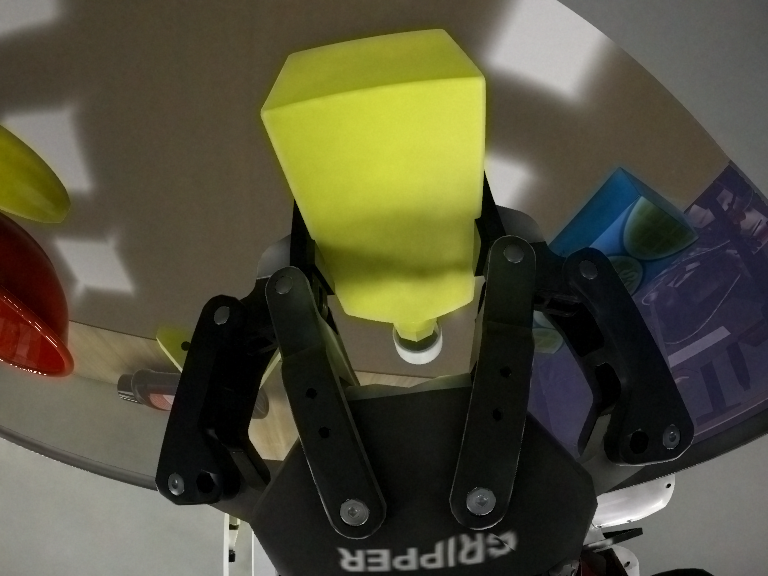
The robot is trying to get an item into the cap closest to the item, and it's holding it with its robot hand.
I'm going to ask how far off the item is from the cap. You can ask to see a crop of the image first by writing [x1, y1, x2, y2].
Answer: [310, 190, 490, 370]
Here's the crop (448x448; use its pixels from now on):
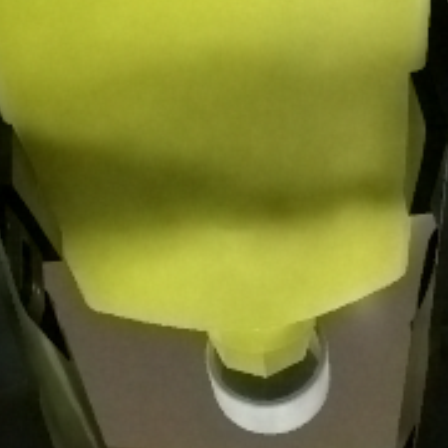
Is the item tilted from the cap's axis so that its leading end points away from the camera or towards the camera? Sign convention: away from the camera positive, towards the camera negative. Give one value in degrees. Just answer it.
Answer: 0.2
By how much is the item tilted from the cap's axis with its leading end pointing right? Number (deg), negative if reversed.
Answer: -0.9
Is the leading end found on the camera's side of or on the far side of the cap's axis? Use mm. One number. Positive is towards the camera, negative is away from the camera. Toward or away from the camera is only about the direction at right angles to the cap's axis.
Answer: 1.6
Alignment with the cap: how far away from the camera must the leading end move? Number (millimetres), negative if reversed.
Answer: 1.6
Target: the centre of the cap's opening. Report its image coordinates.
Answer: (266, 352)
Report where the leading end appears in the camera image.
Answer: (261, 329)
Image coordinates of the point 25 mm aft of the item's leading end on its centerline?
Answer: (251, 261)
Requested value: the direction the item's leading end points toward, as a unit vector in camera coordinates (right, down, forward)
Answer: [0.15, 0.57, 0.81]
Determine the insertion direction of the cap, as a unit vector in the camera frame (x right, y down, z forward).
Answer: [0.17, 0.57, 0.80]
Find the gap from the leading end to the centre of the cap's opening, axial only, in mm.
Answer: 12.8
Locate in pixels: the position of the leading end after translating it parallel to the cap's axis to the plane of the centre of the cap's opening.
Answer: (267, 358)
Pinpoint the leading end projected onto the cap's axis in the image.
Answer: (261, 322)
